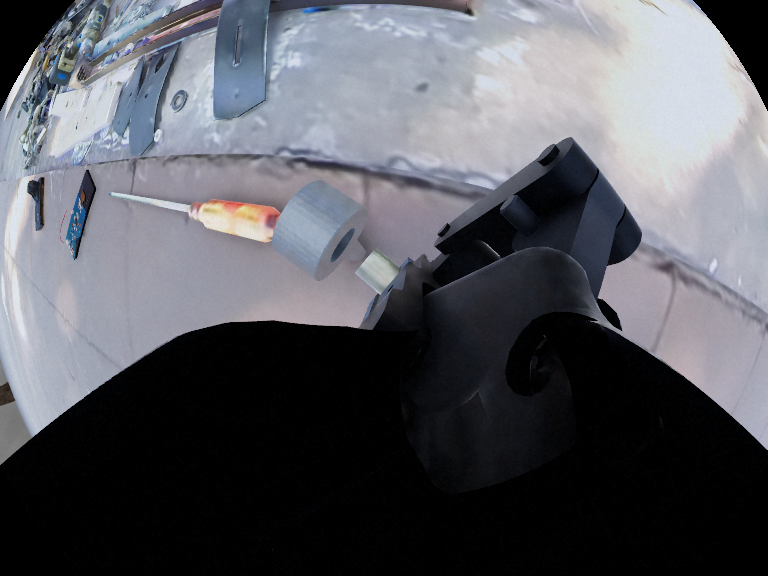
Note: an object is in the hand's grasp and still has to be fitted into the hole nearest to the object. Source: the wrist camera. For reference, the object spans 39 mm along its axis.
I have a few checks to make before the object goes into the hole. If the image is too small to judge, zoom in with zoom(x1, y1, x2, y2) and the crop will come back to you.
zoom(300, 180, 420, 300)
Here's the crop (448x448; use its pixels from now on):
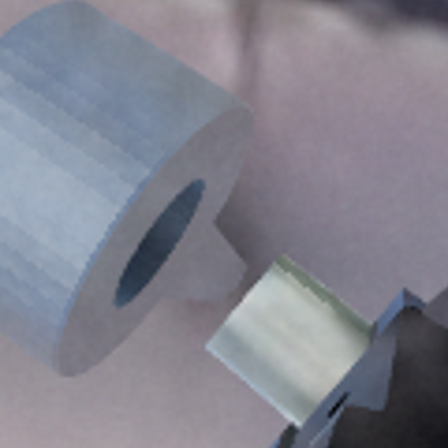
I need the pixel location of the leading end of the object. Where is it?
[243, 299]
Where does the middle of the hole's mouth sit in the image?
[159, 244]
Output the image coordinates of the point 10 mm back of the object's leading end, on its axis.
[301, 348]
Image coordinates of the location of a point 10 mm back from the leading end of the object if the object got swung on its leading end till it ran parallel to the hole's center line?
[305, 342]
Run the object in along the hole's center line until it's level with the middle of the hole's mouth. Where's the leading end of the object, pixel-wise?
[157, 240]
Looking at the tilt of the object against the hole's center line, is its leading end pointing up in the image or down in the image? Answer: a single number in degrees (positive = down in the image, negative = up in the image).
-5
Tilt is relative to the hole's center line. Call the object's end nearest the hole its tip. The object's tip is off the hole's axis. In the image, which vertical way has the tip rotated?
Up
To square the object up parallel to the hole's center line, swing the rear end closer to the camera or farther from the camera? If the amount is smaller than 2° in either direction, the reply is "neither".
closer
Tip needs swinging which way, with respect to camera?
Away from the camera.
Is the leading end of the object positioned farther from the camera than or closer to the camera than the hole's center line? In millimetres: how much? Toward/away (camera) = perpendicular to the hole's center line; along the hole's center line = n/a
1.8 mm closer
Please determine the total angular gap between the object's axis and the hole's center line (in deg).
10
